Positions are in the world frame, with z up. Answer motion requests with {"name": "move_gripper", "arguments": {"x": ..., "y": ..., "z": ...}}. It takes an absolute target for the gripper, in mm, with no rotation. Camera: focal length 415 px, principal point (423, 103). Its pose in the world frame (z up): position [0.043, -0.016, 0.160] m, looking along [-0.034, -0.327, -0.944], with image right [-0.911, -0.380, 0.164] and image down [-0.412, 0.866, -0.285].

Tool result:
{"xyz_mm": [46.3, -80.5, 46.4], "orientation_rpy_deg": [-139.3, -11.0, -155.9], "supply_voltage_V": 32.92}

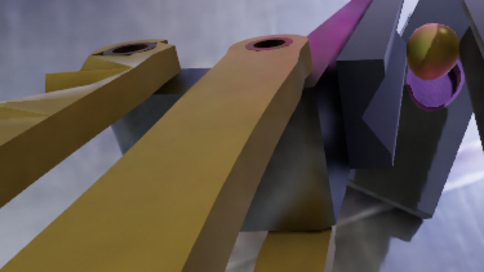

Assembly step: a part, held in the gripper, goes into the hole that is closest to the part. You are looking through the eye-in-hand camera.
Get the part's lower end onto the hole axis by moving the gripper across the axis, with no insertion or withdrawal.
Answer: {"name": "move_gripper", "arguments": {"x": 41.1, "y": -82.9, "z": 46.4}}
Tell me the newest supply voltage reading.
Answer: 32.92 V
